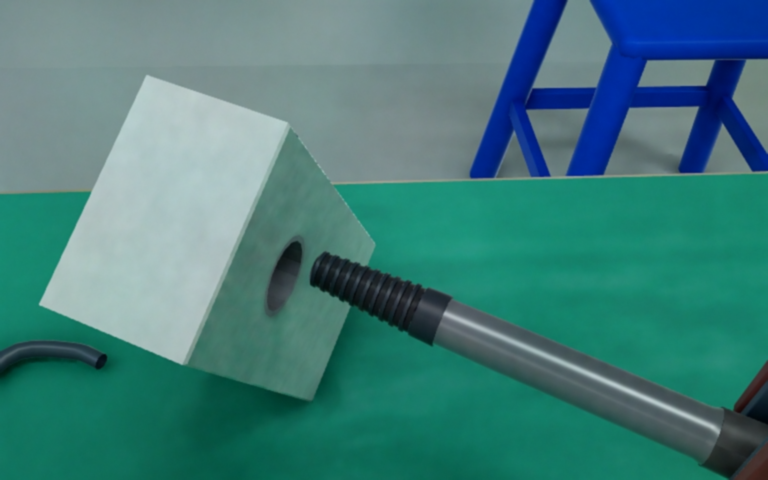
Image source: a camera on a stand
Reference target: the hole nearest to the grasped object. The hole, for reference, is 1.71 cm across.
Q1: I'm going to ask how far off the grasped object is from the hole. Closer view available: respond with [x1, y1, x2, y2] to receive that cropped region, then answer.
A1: [180, 130, 450, 400]
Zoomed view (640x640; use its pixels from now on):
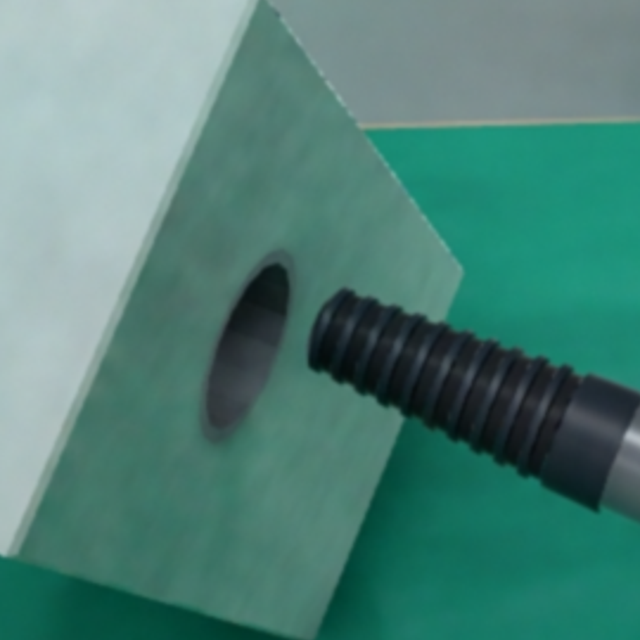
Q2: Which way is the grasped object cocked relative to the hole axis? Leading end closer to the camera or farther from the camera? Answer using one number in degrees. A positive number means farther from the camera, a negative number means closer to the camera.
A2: -3
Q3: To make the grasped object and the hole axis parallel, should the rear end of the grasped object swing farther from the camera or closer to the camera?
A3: closer
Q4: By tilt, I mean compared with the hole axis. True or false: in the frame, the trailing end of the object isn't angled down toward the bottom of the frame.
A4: False
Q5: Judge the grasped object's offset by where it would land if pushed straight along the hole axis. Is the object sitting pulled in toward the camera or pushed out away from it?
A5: Pulled in toward the camera, 5.3 mm.
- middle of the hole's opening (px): (248, 346)
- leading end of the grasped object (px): (320, 325)
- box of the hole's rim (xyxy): [206, 263, 288, 428]
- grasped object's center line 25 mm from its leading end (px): (562, 428)
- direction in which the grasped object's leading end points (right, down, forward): [-0.91, -0.38, 0.18]
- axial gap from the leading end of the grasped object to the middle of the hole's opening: 7.7 mm
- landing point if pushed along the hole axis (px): (248, 298)
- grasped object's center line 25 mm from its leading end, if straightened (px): (565, 417)
